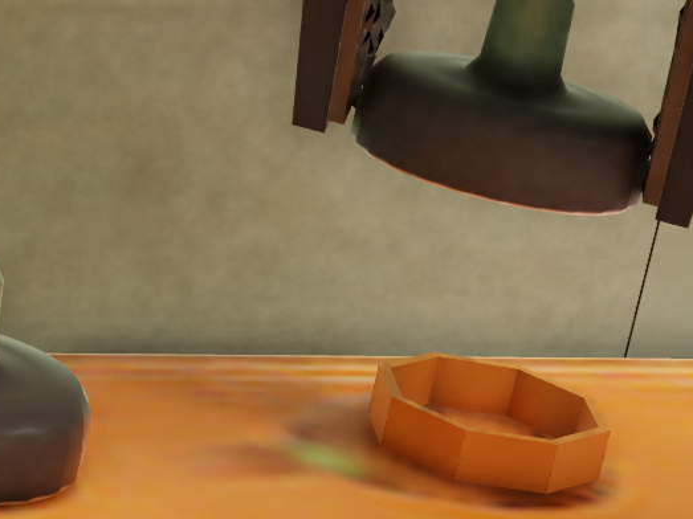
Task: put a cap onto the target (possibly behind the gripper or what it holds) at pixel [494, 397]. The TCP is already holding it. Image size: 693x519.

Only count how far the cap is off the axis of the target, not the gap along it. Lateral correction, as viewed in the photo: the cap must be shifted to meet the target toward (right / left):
Right
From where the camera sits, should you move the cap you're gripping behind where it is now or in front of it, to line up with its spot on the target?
Behind
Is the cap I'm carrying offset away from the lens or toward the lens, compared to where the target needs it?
It's offset toward the lens.
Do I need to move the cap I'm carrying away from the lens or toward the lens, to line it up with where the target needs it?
I need to move it away from the lens.
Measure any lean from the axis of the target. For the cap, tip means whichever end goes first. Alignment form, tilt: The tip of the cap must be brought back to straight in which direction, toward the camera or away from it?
The tip must be brought back 4° away from the camera.
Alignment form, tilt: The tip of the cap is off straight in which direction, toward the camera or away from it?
The tip is off straight by 4° toward the camera.
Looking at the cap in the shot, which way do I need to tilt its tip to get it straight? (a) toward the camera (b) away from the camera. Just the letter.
b
